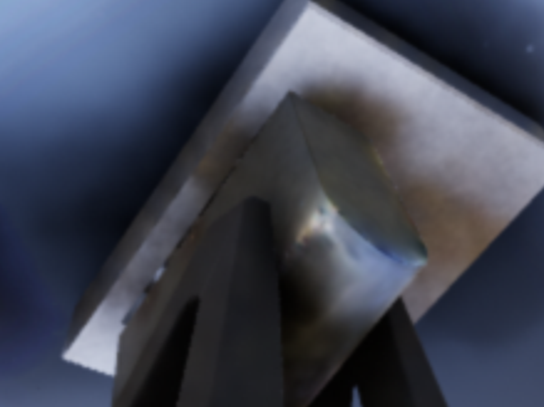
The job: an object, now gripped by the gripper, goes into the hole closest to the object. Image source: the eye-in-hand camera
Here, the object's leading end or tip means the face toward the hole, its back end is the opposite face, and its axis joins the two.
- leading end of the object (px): (241, 239)
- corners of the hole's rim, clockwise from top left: (289, 89), (381, 140), (205, 357), (118, 325)
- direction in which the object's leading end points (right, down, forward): [-0.17, -0.41, 0.90]
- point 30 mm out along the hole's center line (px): (248, 373)
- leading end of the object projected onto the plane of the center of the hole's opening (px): (240, 228)
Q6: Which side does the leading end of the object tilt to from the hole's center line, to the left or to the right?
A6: left
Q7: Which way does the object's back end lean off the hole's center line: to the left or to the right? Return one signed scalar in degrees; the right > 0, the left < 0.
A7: 4
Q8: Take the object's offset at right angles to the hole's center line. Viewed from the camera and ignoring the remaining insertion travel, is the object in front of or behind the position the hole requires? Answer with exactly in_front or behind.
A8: in_front
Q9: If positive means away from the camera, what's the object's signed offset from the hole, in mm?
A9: -2.4 mm
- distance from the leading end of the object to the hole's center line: 2.4 mm
